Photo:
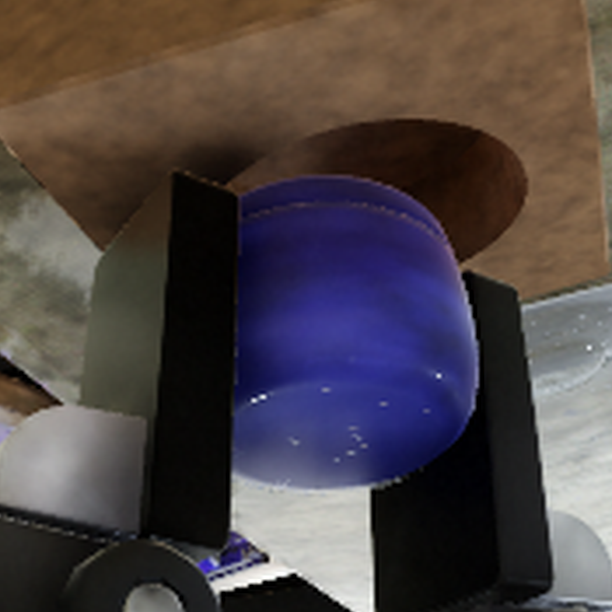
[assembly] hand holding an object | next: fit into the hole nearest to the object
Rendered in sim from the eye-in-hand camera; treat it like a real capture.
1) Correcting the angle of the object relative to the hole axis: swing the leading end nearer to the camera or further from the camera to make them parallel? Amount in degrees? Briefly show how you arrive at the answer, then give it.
Leading end at [316, 257]
20 mm back along its center line: [329, 413]
If it were straight, that would be at [342, 424]
The difference has a component of 11.1 px nearer to the camera
At about 3.49 px/mm, that's 11.1 / 3.49 = 3.2 mm
Its tail end leans asin(3.2 / 20) = 9° that way, so its leading end points further from the camera
=> nearer, 9°
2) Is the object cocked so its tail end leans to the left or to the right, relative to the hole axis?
left
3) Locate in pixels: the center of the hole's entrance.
[370, 216]
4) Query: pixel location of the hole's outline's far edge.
[379, 290]
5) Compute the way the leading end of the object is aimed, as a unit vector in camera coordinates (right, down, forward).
[-0.08, -0.65, 0.76]
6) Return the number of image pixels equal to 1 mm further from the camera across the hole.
4.6
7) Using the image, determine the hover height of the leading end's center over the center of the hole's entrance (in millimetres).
4.3 mm
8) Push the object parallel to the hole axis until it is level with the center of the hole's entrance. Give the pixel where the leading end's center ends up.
[311, 225]
